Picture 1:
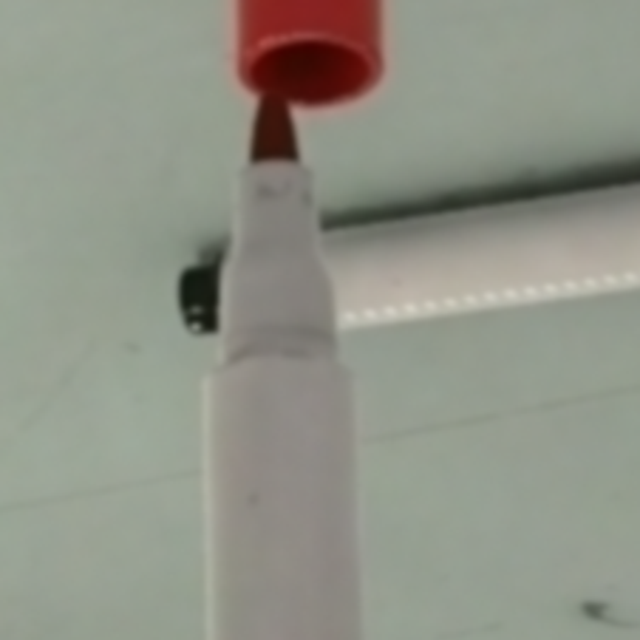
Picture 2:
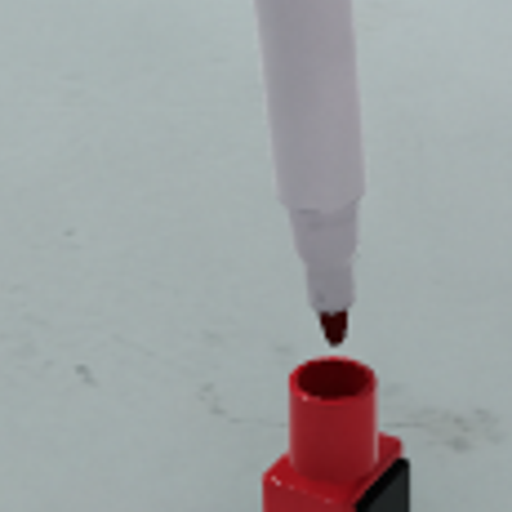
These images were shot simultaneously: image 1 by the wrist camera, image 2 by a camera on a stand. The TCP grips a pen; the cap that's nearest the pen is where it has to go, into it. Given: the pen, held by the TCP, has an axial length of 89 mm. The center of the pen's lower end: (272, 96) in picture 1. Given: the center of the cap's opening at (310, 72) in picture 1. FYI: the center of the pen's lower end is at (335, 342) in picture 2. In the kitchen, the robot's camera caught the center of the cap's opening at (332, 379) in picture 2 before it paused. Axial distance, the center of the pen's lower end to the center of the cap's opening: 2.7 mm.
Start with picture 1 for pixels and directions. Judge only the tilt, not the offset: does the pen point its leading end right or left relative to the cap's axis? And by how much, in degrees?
1 degree left

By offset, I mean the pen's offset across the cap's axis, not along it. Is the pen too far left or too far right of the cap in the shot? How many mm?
Left, 2 mm

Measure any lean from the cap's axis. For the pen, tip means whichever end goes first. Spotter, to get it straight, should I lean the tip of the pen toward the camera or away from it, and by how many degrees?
Away from the camera, 5°

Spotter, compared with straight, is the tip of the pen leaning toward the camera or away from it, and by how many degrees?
Toward the camera, 5°

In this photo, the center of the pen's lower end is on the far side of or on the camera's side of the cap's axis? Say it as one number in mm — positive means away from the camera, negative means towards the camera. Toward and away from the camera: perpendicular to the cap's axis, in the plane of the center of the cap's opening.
-2

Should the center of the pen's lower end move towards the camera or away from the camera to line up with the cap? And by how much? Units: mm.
2 mm away

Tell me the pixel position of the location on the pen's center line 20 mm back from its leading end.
(281, 409)

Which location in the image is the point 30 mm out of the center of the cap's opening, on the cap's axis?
(317, 526)

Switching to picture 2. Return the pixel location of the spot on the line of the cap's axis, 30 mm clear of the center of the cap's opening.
(328, 110)

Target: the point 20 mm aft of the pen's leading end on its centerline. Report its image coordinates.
(319, 173)

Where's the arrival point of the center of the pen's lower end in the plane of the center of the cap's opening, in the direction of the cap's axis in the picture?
(336, 364)

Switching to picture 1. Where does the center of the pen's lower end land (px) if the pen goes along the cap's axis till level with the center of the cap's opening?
(272, 57)
